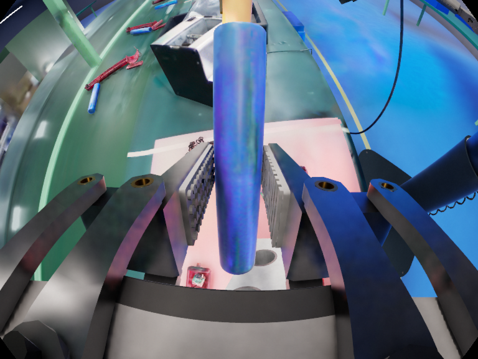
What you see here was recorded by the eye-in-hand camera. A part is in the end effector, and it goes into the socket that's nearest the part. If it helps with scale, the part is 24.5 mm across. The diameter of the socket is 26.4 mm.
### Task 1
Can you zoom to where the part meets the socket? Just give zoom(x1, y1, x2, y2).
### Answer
zoom(140, 100, 380, 340)
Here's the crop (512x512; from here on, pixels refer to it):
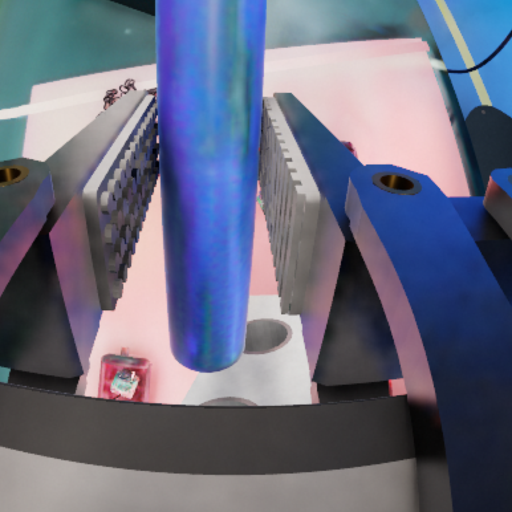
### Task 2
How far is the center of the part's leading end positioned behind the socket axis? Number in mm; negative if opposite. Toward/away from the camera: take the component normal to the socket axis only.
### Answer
3.4
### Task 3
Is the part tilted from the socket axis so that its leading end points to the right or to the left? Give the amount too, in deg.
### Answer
Left, 8°
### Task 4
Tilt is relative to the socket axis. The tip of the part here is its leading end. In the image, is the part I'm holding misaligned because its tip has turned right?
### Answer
No
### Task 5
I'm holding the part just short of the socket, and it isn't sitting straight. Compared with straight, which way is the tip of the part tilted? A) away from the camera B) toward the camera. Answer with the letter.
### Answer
A
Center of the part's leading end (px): (207, 348)
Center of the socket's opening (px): (223, 424)
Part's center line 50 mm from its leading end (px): (208, 220)
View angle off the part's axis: 42°
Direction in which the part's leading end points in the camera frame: [-0.01, 0.92, 0.40]
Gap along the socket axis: 33.7 mm
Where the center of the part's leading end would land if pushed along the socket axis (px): (222, 418)
